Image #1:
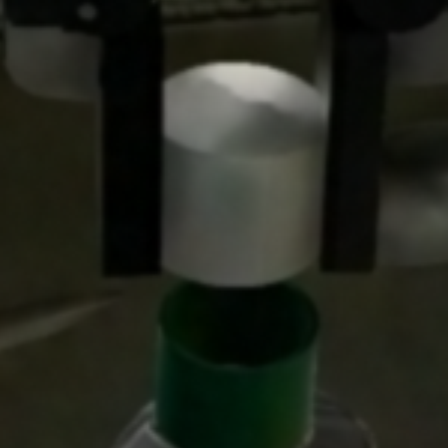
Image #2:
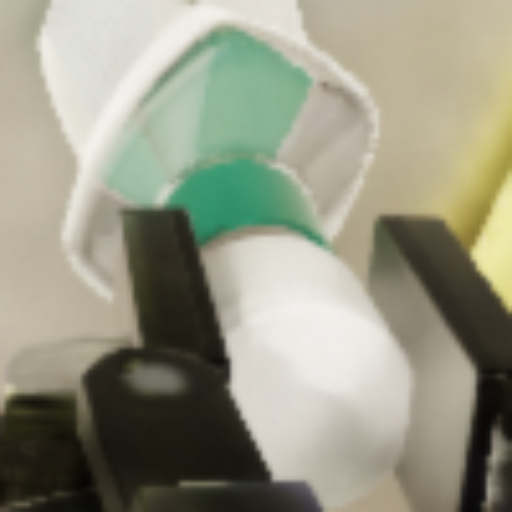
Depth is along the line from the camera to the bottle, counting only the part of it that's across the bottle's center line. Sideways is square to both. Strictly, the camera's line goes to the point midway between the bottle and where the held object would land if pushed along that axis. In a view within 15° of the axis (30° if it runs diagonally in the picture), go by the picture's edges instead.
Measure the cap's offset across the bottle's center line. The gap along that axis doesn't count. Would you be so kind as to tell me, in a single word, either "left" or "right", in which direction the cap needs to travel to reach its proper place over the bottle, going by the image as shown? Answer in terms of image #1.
right
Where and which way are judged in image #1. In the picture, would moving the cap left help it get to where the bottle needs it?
No
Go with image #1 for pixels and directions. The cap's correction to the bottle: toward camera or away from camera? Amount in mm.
Toward camera, 1.8 mm.
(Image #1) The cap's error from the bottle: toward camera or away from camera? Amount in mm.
Away from camera, 1.8 mm.
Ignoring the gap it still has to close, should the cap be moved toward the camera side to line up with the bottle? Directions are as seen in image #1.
Yes
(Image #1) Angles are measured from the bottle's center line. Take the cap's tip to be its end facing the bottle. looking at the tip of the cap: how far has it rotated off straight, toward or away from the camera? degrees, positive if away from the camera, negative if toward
-6°
